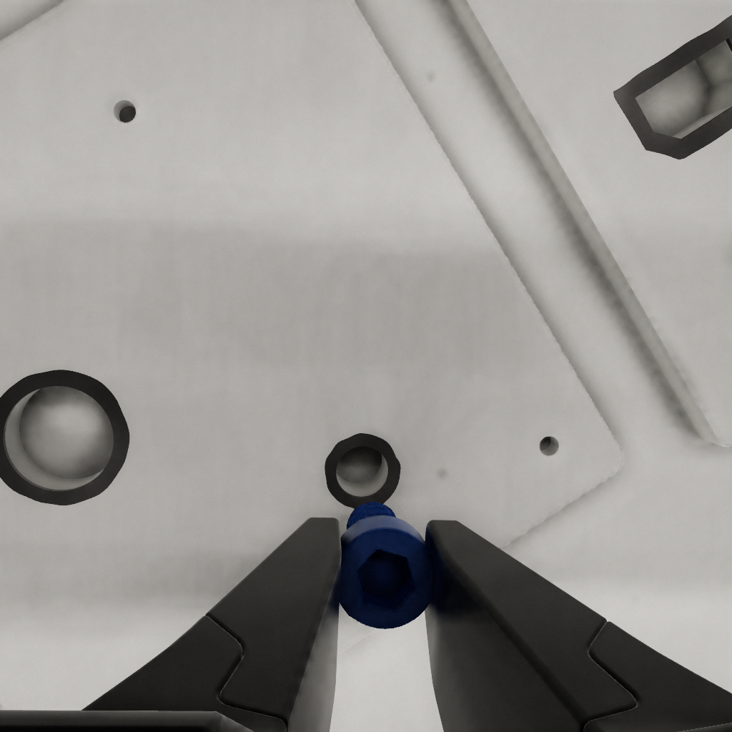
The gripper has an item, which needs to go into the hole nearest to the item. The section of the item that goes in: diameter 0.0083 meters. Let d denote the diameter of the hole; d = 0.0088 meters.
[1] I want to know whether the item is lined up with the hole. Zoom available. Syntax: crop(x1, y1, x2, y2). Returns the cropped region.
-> crop(240, 380, 470, 610)
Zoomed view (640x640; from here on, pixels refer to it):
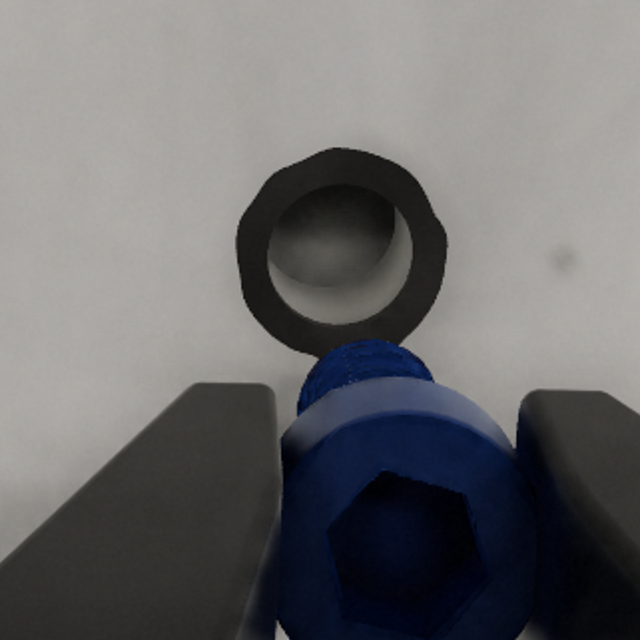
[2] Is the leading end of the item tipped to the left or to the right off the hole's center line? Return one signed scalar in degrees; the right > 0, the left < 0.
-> 0.5
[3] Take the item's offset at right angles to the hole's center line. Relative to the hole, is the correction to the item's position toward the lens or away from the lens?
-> Toward the lens
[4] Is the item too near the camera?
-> No
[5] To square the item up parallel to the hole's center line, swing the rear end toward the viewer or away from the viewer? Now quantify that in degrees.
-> away, 5.0°
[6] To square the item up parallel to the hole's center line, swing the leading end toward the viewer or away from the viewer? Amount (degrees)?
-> toward, 5.0°
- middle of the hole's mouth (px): (341,256)
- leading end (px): (368,408)
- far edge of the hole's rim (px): (365,324)
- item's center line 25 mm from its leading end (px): (403,529)
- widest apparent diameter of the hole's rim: 148 px
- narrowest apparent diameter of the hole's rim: 142 px
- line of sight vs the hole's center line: 14.6°
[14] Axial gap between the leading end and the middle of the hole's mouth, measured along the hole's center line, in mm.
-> Unclear when looking along the axis: roughly 1 to 16 mm. A side view would settle it.
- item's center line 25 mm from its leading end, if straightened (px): (424,571)
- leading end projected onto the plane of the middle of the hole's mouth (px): (357,375)
